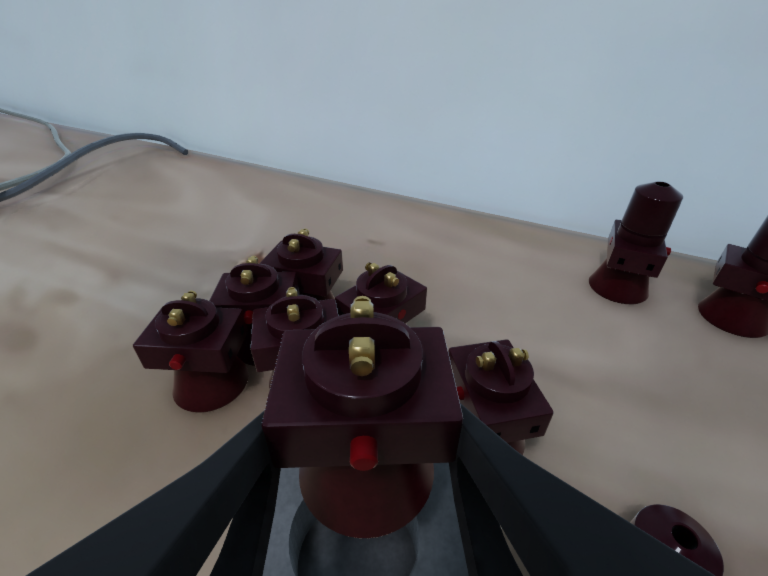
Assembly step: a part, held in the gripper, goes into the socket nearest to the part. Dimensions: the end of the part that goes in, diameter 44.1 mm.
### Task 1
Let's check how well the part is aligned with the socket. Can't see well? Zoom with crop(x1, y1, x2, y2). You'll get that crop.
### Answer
crop(140, 126, 590, 576)
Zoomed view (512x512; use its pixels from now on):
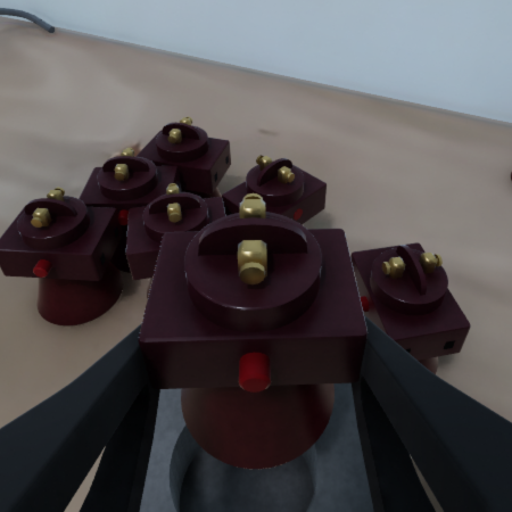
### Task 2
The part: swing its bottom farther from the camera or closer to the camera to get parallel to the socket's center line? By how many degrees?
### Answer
farther, 1°
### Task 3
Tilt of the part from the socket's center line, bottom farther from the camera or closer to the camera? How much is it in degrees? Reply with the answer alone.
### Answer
closer, 1°
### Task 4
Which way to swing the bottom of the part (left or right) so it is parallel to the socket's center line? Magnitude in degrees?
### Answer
0°
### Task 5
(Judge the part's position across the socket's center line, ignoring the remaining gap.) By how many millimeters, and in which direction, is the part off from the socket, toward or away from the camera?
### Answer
8.9 mm away from the camera
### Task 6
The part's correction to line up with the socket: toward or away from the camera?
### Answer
Toward
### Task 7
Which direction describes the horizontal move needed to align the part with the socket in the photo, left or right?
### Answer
Left
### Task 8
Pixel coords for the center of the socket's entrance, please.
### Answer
[244, 461]
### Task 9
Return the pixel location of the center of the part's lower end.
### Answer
[258, 387]
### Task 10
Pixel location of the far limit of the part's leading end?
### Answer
[252, 325]
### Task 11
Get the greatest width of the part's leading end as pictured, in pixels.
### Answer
154 px
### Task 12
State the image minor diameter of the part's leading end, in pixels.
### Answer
144 px
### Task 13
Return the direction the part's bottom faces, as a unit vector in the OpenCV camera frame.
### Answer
[-0.01, 0.81, 0.59]
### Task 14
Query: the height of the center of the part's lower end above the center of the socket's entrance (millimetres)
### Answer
25.8 mm
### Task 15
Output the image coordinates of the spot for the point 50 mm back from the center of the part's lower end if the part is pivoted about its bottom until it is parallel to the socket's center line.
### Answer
[252, 270]
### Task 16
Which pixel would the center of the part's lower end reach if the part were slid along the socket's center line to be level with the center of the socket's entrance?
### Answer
[260, 430]
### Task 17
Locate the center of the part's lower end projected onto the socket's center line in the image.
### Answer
[240, 420]
